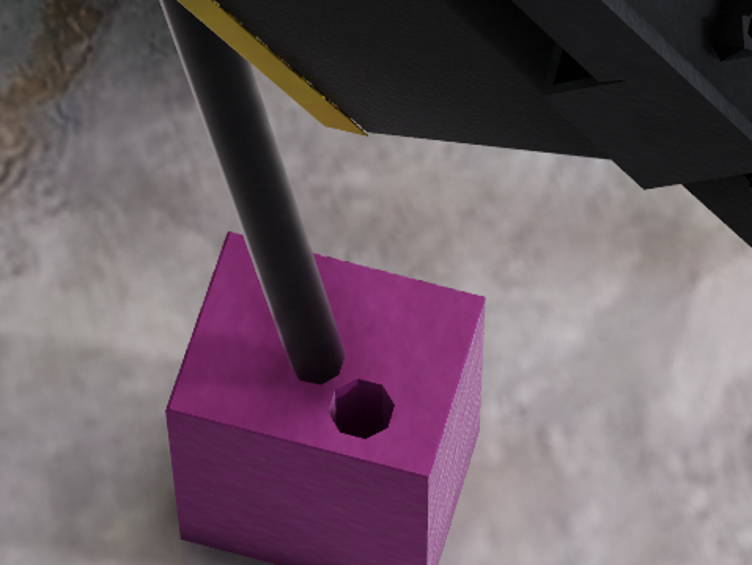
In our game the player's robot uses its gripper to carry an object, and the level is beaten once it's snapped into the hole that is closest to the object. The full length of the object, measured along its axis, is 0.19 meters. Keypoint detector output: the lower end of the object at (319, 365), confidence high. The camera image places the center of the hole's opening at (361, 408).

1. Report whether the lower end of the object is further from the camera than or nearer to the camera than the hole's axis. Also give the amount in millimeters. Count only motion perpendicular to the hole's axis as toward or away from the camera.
5.9 mm further
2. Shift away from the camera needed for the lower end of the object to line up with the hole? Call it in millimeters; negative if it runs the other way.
-5.9
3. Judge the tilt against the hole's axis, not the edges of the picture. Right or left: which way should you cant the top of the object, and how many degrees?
Right, 8 degrees
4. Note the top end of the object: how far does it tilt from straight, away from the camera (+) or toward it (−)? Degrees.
2°
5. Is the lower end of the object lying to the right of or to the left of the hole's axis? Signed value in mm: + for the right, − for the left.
-6.1
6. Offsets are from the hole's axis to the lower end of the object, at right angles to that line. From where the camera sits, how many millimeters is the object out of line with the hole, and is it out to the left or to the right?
6.1 mm, to the left
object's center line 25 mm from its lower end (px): (291, 284)
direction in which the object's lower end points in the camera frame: [0.11, 0.46, 0.88]
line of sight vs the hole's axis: 26°
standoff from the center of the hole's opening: 3.1 mm
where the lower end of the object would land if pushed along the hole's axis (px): (319, 374)
